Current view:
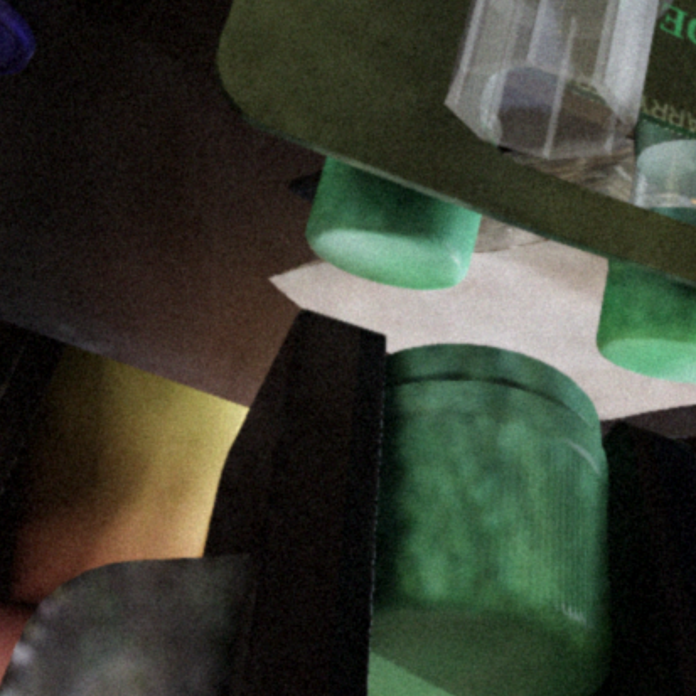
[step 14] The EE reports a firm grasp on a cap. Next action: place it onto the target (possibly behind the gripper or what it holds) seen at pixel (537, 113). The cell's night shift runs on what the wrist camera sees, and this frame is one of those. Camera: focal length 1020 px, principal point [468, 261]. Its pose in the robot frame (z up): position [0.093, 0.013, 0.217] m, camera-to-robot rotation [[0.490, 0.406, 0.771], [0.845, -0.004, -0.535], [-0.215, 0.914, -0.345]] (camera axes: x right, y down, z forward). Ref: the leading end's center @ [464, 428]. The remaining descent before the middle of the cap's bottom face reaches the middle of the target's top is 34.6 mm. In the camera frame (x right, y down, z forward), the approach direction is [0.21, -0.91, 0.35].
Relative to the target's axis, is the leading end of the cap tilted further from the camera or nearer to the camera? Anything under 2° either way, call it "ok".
Further

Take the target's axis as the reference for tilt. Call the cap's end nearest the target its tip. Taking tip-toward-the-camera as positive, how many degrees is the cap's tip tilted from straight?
-24 degrees

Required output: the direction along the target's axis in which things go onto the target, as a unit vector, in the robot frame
[0.00, 0.00, -1.00]

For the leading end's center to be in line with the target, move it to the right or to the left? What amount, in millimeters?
0 mm

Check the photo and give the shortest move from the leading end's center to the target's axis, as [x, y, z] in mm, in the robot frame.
[1.8, -0.8, 0.0]

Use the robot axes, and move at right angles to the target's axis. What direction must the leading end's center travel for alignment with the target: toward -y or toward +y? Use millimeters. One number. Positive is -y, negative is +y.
1

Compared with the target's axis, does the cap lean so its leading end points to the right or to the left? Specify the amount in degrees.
7° left

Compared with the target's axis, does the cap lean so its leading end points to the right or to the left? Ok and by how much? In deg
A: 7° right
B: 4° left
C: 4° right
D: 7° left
D

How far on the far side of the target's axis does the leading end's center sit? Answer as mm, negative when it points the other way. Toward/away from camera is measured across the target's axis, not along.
-2

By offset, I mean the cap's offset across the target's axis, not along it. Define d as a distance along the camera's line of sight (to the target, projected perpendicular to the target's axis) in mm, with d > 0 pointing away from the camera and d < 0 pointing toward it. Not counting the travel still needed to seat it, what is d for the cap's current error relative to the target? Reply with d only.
-2
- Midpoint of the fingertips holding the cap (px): [456, 447]
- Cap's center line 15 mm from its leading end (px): [454, 580]
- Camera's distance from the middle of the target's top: 10.9 cm
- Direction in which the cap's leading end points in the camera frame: [0.05, -0.72, 0.70]
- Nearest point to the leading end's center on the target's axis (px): [466, 433]
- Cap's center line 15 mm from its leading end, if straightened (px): [426, 596]
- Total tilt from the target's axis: 25°
